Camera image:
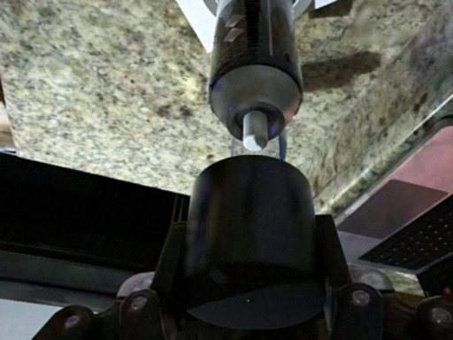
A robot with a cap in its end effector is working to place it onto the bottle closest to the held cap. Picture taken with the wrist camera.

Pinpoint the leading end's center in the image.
[250, 197]
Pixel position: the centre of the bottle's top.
[255, 144]
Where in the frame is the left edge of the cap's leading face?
[191, 197]
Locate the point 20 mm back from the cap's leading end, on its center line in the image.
[250, 236]
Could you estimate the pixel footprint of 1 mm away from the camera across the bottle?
1.4
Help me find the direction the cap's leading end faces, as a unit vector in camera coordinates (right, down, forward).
[0.05, -0.71, 0.70]
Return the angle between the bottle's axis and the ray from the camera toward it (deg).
48.3
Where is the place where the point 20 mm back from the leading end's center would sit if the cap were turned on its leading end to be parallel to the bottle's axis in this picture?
[250, 239]
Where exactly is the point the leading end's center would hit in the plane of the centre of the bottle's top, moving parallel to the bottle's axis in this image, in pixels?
[251, 143]
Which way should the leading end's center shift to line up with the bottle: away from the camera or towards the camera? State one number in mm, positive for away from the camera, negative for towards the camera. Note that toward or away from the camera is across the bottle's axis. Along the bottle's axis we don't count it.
+0.3
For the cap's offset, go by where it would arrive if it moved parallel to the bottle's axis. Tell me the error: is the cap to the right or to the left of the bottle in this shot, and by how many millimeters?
To the left, 1.9 millimeters
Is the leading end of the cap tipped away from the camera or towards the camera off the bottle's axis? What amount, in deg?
6.8 degrees away
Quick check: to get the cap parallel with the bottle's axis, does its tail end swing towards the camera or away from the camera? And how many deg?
6.8 degrees away
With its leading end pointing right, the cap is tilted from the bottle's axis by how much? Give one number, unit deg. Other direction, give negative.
-0.3
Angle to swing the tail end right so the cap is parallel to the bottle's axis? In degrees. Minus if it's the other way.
-0.3
